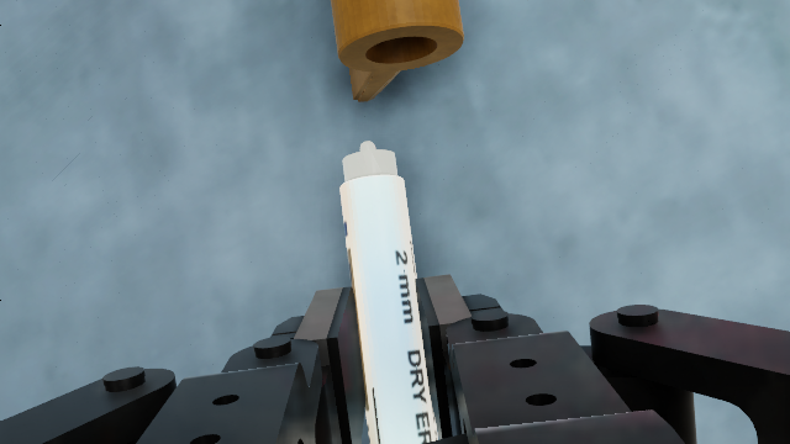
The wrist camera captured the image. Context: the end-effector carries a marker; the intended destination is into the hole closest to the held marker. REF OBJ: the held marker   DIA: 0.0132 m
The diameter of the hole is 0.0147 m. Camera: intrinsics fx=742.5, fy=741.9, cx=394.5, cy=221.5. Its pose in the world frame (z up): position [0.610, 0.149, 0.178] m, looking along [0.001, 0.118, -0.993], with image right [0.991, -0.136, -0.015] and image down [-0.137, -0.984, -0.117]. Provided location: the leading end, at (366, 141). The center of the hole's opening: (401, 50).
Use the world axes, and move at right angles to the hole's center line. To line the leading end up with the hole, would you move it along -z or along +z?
+z

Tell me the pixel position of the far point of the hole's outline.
(402, 62)

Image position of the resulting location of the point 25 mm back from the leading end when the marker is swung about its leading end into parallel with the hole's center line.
(383, 261)

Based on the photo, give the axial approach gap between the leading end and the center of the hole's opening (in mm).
16.4

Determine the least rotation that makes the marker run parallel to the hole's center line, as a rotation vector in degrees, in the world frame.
[4, 0, 1]

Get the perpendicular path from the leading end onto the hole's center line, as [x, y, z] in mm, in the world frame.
[9.5, 0.0, 4.5]

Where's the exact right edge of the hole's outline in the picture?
(437, 45)

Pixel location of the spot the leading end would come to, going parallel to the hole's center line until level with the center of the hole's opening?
(356, 64)

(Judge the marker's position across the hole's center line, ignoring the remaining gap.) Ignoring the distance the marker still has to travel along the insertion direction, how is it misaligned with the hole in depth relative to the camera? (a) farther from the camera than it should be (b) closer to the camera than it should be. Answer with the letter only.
a

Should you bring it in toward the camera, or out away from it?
In toward the camera

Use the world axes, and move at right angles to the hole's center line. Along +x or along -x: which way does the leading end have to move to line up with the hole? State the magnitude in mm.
9.5 mm +x

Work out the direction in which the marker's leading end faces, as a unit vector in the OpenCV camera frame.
[-0.12, -0.98, 0.18]

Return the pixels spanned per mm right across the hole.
5.0

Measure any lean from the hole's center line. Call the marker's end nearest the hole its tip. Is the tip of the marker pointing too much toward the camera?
No
